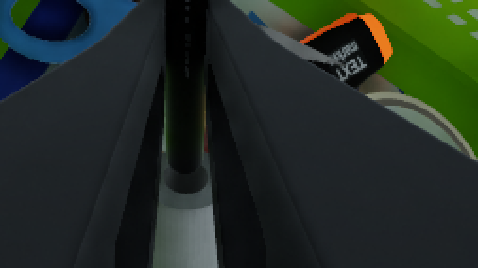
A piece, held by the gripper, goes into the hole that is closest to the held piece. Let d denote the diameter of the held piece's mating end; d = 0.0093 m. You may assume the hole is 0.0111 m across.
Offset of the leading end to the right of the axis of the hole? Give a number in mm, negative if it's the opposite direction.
0
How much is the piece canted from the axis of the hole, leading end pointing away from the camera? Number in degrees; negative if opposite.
17
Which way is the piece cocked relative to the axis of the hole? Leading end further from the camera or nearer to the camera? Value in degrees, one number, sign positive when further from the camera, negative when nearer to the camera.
17
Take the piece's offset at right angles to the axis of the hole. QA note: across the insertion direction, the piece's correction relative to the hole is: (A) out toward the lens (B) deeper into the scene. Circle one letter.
A
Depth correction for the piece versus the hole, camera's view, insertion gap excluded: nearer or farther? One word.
nearer
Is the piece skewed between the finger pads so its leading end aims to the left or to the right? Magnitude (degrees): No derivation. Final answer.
0 deg
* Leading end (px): [184, 157]
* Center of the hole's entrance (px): [185, 176]
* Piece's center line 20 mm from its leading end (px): [185, 106]
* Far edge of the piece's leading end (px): [185, 140]
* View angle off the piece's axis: 32 deg
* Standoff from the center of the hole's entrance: 4 mm
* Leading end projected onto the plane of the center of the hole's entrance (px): [184, 170]
